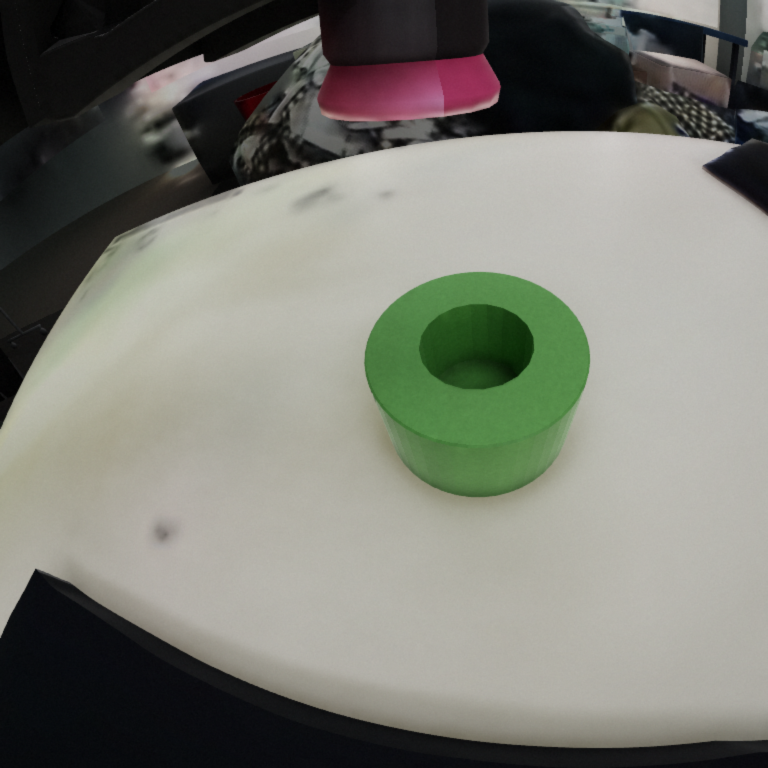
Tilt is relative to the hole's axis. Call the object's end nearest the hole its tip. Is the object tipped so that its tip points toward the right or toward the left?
Its tip points toward the left.

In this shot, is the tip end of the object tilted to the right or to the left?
It's tilted to the left.

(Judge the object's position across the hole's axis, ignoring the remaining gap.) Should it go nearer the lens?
No

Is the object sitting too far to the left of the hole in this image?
Yes

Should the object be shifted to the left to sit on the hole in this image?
No

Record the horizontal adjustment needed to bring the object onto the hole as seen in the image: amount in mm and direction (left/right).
10.2 mm right
